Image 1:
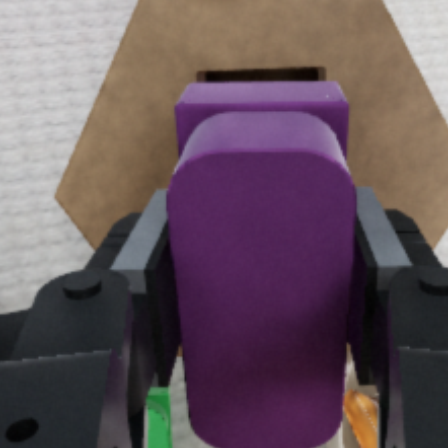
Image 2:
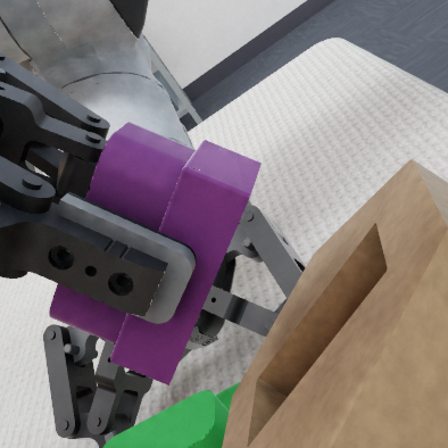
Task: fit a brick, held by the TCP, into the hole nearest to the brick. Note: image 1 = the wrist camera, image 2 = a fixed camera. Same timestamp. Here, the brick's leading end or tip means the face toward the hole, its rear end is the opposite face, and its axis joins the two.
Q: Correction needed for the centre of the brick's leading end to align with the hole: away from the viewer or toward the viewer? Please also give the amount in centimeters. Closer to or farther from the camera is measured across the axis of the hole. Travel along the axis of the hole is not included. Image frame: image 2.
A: away, 0.01 cm
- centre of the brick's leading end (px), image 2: (215, 273)
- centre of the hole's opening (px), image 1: (265, 190)
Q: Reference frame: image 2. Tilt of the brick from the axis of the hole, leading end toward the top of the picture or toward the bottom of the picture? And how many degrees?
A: up, 9 degrees
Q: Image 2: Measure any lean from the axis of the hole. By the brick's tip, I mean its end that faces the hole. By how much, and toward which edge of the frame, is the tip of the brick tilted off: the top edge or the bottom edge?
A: 9° toward the top edge
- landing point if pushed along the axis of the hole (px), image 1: (265, 190)
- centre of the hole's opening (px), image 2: (313, 332)
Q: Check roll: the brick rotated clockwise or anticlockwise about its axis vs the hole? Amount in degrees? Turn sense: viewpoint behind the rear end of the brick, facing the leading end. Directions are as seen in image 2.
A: clockwise, 1 degree
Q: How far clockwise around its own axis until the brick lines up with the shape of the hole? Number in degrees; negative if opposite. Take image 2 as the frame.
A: -1
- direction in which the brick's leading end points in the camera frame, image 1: [0.00, -0.45, 0.89]
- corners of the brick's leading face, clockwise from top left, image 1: (186, 82), (338, 80), (327, 331), (206, 332)
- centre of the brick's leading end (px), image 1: (265, 221)
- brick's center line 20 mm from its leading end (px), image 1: (264, 265)
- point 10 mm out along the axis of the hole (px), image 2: (284, 314)
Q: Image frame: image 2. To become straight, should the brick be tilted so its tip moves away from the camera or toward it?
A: It should be tilted so its tip moves away from the camera.
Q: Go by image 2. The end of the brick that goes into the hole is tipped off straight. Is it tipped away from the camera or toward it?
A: toward
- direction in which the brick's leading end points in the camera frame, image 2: [0.92, 0.39, 0.03]
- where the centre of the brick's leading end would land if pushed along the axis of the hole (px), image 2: (313, 332)
